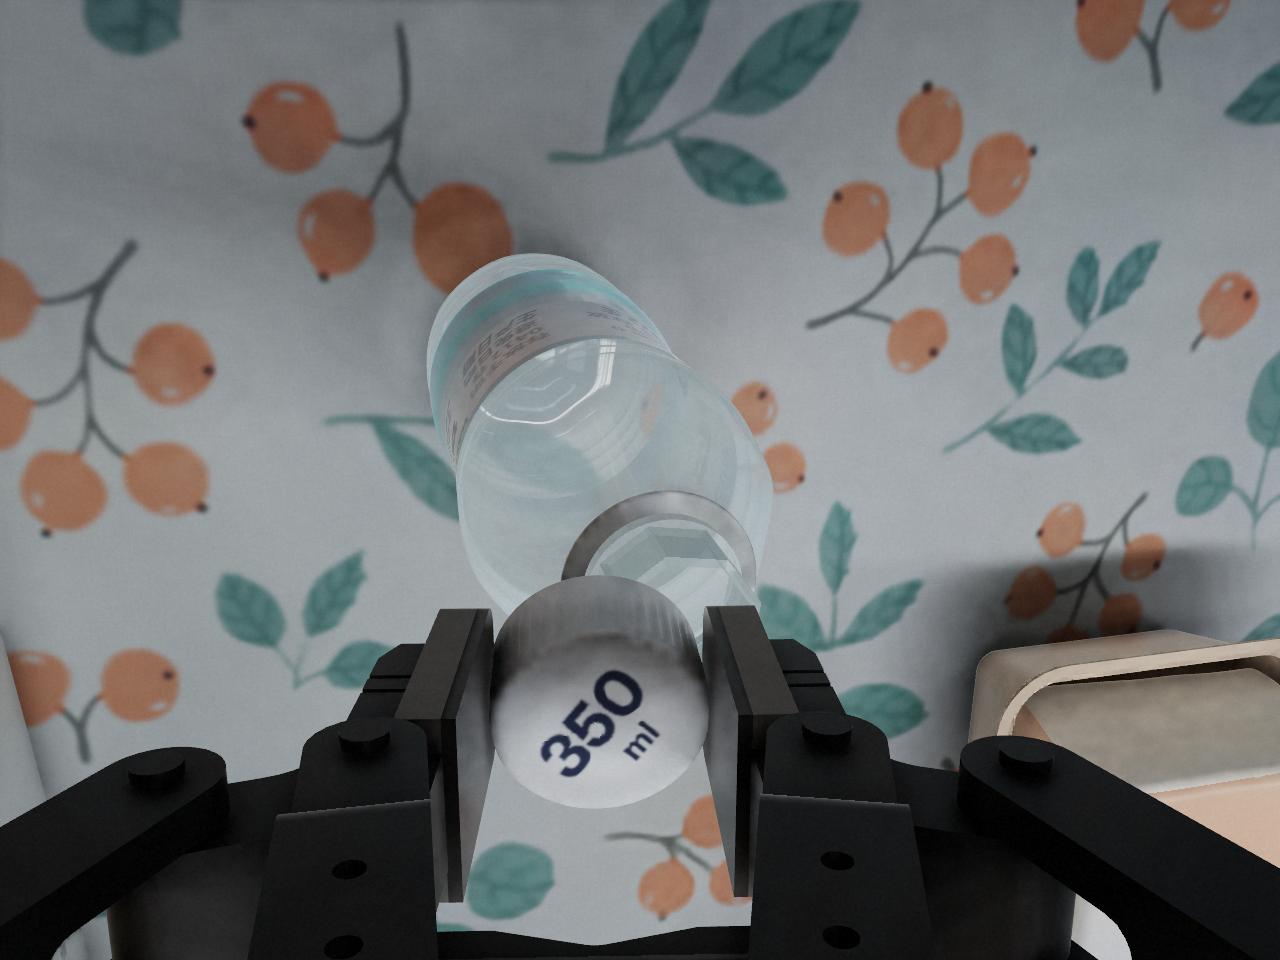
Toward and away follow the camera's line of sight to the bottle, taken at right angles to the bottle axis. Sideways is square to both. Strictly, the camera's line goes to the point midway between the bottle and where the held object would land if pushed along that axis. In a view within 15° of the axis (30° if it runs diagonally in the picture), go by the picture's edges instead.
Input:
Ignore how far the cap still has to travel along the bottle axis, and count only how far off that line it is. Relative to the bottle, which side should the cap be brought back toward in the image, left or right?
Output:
Right
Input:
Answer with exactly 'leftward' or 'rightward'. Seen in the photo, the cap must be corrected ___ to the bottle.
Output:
rightward
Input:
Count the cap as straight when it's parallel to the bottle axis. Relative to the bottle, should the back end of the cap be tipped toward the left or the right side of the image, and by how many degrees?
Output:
Toward the right side, 8.4 degrees
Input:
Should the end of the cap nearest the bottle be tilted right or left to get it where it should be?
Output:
left
